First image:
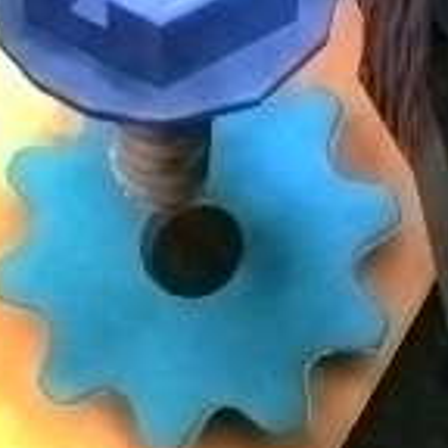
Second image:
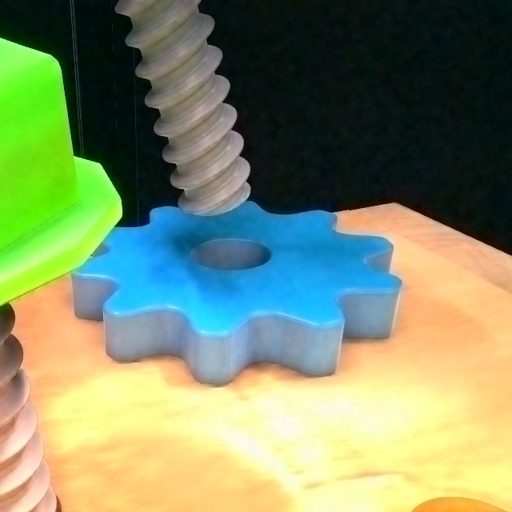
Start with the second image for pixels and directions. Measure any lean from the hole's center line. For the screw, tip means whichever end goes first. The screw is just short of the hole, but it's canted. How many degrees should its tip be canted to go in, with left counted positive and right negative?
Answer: +16°
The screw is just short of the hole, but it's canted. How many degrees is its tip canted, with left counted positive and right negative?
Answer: -16°
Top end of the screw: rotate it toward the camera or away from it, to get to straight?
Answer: Away
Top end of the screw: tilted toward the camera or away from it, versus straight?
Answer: Toward
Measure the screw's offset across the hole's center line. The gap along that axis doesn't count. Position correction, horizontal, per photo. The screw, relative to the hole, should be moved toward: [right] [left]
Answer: Right
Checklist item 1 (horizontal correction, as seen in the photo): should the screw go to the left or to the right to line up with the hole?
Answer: Right
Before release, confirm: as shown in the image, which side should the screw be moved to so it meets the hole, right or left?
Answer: Right
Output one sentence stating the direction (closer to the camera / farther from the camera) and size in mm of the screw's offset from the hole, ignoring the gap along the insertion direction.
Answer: The screw is 7.4 mm closer to the camera.
